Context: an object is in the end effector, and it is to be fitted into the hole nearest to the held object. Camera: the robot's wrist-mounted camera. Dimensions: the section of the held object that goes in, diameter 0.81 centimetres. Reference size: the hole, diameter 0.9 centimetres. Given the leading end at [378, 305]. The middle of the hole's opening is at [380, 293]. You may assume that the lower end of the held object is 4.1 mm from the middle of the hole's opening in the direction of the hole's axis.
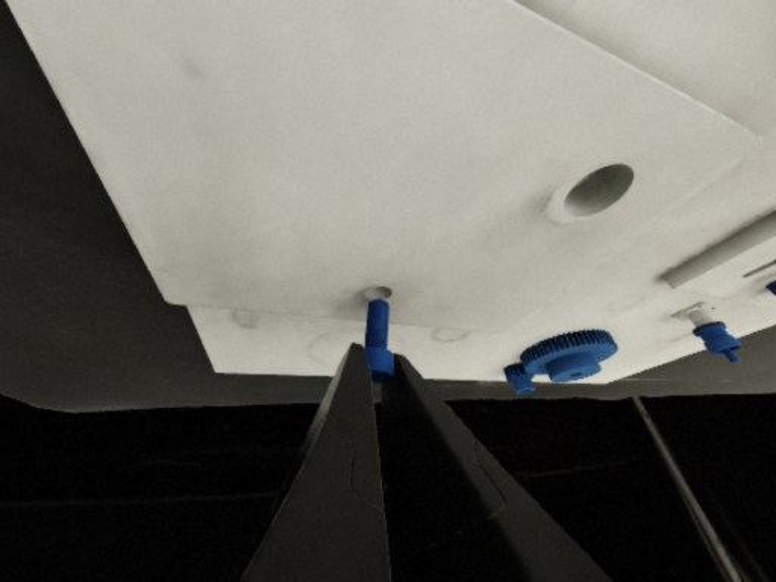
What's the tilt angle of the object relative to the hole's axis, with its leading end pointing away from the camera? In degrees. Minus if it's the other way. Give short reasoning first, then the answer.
Leading end at [378, 305]
20 mm back along its center line: [375, 353]
If it were straight, that would be at [382, 354]
The difference has a component of 0.3 px toward the camera
At about 1.15 px/mm, that's 0.3 / 1.15 = 0.3 mm
Its tail end leans asin(0.3 / 20) = 1° that way, so its leading end points away from the camera
=> +1

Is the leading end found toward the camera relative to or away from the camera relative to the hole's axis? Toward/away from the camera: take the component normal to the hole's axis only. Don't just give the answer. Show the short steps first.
Leading end at [378, 305], hole at [380, 293]
Gap along the axis ≈ 4.1 mm
Pushed straight in, it lands at [378, 296]
Its miss has a component of 2.4 px away from the camera
Scale that way ≈ 1.45 px/mm
Offset = 2.4 / 1.45 = 1.7 mm
=> Away

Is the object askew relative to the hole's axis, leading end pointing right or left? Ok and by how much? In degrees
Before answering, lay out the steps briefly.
Leading end at [378, 305]
20 mm back along its center line: [375, 353]
If it were straight, that would be at [382, 354]
The difference has a component of 7.1 px left
At about 2.91 px/mm, that's 7.1 / 2.91 = 2.4 mm
Its tail end leans asin(2.4 / 20) = 7° that way, so its leading end points right
=> Right, 7 degrees

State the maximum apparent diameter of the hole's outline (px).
23 px

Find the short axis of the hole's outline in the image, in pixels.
13 px

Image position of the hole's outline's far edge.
[380, 300]

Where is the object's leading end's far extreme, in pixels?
[379, 310]

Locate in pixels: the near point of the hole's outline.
[379, 286]

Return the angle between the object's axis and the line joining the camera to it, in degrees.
57 degrees
